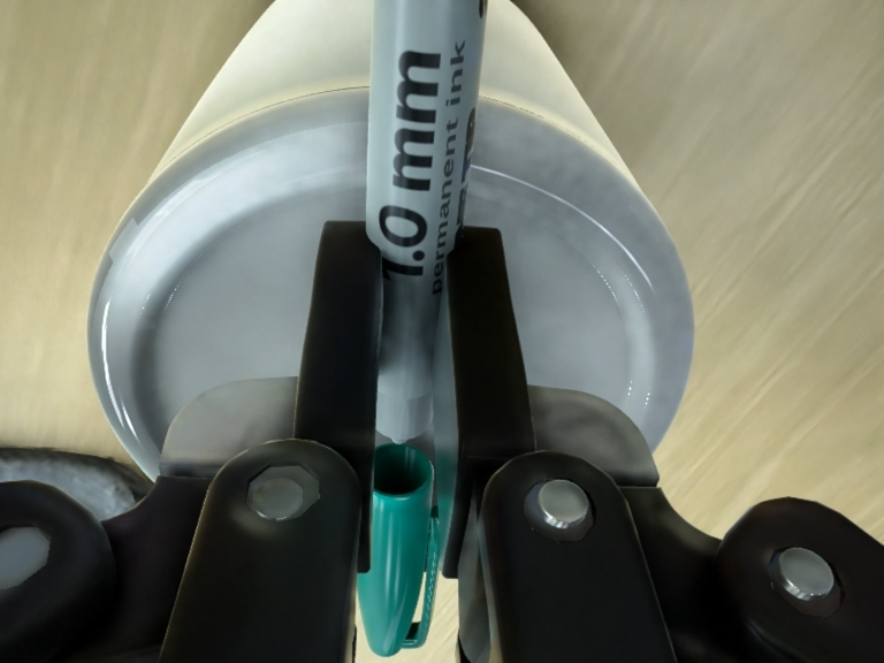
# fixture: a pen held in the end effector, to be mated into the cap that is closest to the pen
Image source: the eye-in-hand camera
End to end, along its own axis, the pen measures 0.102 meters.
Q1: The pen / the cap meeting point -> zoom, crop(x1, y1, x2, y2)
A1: crop(210, 240, 530, 560)
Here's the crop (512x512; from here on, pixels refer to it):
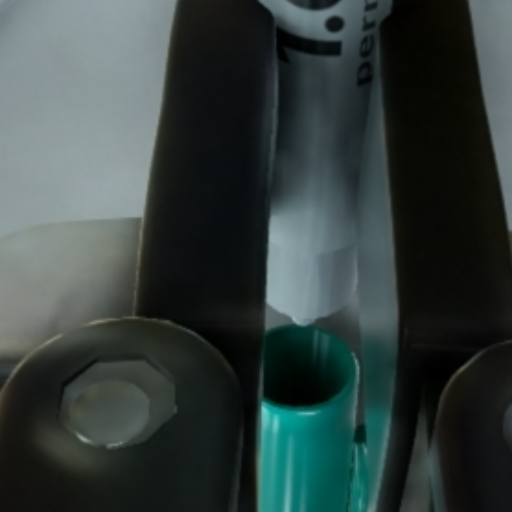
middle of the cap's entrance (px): (298, 366)
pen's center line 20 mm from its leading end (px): (313, 183)
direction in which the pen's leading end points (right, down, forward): [-0.08, 0.69, 0.72]
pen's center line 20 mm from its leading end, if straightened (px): (312, 158)
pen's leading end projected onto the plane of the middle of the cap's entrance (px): (301, 368)

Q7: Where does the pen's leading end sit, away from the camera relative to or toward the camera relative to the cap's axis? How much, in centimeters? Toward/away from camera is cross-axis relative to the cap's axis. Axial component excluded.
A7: 0.03 cm toward

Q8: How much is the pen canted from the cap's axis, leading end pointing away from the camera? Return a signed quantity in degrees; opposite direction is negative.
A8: 9

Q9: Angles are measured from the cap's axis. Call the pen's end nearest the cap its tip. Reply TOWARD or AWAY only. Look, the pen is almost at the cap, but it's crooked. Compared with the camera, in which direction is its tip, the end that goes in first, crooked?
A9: AWAY
